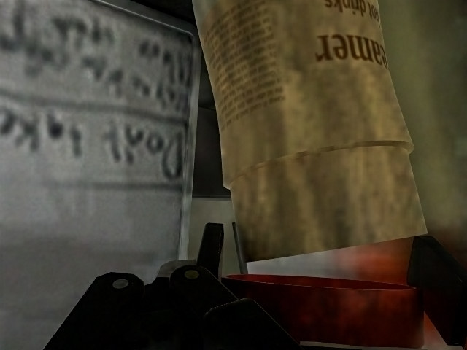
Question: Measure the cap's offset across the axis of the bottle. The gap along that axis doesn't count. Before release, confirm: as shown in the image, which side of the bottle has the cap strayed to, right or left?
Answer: Left

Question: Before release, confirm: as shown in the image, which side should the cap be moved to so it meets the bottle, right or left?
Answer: Right

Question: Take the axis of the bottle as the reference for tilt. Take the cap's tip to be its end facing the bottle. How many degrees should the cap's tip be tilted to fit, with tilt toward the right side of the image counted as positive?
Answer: -12°
